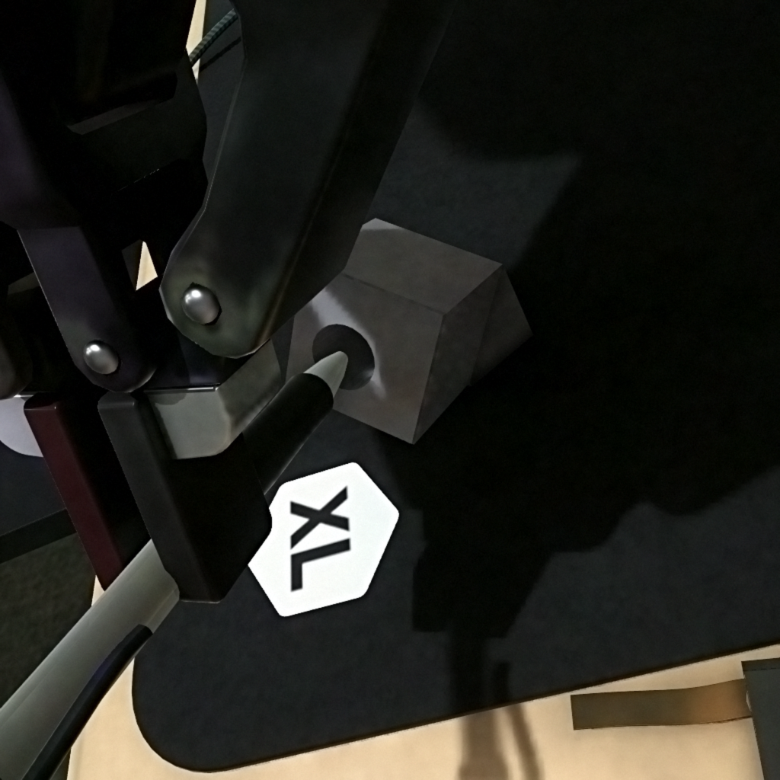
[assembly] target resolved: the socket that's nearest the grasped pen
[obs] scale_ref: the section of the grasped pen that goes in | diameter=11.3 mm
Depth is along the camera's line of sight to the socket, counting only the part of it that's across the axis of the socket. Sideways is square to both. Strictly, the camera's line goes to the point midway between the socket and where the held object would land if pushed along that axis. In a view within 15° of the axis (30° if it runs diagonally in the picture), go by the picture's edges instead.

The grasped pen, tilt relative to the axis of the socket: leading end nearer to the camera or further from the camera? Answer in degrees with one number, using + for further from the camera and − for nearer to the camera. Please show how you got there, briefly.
Leading end at [341, 358]
50 mm back along its center line: [238, 480]
If it were straight, that would be at [211, 459]
The difference has a component of 5.9 px nearer to the camera
At about 3.64 px/mm, that's 5.9 / 3.64 = 1.6 mm
Its rear end leans asin(1.6 / 50) = 2° that way, so its leading end points further from the camera
Final answer: 2

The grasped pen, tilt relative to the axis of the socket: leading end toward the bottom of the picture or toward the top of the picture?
up

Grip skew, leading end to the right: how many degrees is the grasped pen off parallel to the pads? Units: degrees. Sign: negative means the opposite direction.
0

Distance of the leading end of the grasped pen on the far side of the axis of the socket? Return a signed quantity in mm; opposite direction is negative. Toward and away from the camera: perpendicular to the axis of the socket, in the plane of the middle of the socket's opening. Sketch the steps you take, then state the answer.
Leading end at [341, 358], socket at [342, 357]
Gap along the axis ≈ 1.0 mm
Pushed straight in, it lands at [343, 356]
Its miss has a component of 0.8 px nearer to the camera
Scale that way ≈ 3.37 px/mm
Offset = 0.8 / 3.37 = 0.2 mm
Final answer: -0.2

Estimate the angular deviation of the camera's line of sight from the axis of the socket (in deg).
38

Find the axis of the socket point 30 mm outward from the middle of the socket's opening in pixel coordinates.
[273, 412]

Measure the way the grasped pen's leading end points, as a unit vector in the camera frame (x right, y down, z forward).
[0.33, -0.49, 0.81]

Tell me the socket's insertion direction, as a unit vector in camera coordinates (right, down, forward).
[0.44, -0.41, 0.80]

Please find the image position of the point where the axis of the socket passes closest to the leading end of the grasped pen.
[340, 359]
